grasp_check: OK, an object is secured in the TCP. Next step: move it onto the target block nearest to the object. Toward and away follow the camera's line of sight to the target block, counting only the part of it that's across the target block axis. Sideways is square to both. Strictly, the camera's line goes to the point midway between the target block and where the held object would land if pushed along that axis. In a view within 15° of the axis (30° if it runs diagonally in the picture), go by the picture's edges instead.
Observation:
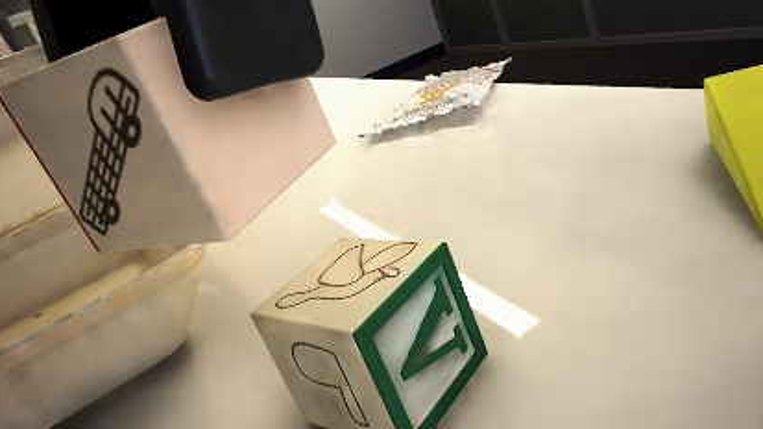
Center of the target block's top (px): [347, 276]
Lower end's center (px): [222, 196]
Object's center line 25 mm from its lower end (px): [144, 55]
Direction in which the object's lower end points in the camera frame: [0.36, 0.86, 0.36]
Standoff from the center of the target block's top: 29 mm
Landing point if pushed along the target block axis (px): [290, 337]

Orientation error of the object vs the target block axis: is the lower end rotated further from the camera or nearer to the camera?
Further

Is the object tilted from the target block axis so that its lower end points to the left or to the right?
Right

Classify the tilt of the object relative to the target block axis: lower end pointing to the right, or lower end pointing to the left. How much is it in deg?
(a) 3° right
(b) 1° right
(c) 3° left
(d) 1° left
a

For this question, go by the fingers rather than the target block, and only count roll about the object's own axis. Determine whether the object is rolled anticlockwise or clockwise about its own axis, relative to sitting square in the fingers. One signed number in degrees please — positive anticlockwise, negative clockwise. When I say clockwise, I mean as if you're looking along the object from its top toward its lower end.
8

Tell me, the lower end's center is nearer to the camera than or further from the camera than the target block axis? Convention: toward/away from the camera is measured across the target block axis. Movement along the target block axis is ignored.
Nearer

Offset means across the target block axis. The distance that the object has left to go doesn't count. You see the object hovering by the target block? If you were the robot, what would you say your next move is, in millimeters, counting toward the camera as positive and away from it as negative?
-12 mm

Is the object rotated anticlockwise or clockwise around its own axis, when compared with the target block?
Anticlockwise

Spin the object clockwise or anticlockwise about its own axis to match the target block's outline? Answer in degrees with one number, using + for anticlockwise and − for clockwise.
-10
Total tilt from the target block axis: 4°
